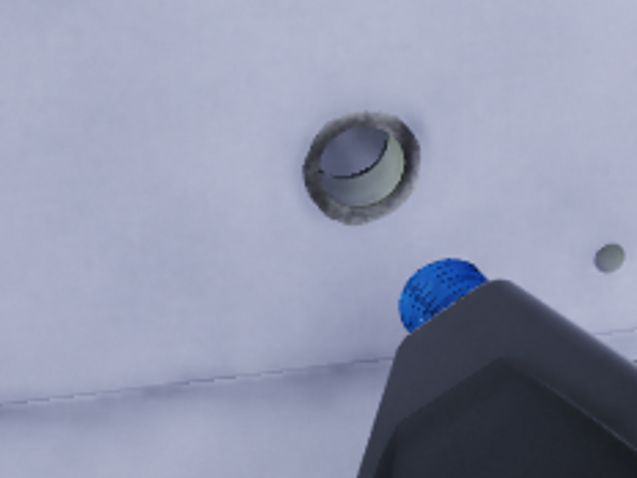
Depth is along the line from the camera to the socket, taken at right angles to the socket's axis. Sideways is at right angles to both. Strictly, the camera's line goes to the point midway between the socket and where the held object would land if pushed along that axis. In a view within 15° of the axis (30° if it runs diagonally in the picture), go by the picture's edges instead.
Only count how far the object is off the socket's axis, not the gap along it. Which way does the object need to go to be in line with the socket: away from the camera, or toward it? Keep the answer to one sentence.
It needs to go away from the camera.
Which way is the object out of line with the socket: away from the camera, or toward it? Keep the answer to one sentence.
It is out of line toward the camera.
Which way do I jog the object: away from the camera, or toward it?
away
